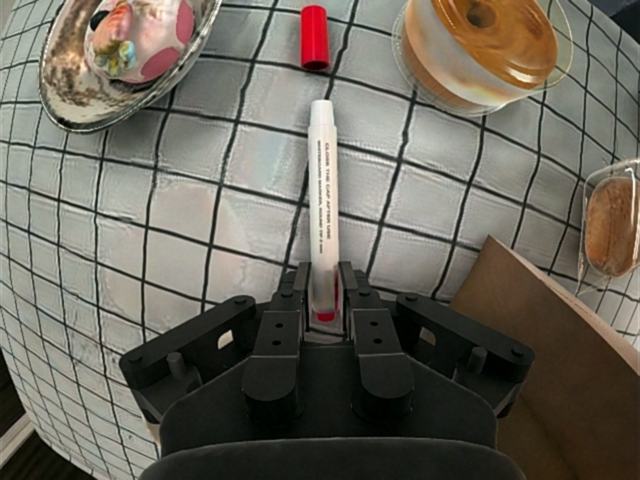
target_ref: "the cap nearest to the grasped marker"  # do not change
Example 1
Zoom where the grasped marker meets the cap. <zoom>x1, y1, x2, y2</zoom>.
<zoom>270, 40, 420, 190</zoom>
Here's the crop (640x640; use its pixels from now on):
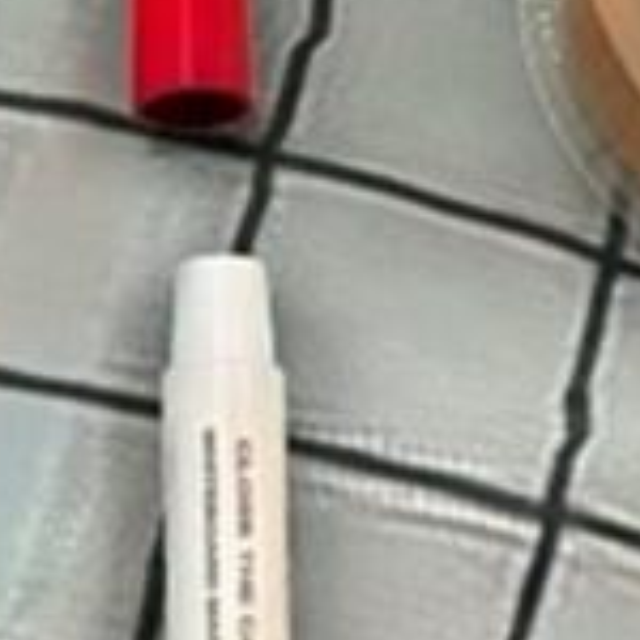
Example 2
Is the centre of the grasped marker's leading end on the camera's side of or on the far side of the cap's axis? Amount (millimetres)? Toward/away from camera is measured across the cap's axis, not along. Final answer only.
0.0 mm
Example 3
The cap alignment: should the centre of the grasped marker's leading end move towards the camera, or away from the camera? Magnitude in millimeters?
0.0 mm
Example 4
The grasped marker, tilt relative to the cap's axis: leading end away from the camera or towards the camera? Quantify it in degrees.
away, 2.5°
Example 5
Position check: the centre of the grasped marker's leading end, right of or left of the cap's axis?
right
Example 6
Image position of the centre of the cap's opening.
[193, 109]
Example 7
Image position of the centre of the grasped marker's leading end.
[220, 266]
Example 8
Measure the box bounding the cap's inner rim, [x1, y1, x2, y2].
[140, 90, 246, 128]
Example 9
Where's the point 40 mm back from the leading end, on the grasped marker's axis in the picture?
[227, 579]
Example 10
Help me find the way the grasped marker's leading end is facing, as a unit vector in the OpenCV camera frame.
[-0.02, -0.99, -0.17]
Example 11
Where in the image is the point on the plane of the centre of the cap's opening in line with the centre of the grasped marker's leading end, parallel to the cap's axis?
[214, 109]
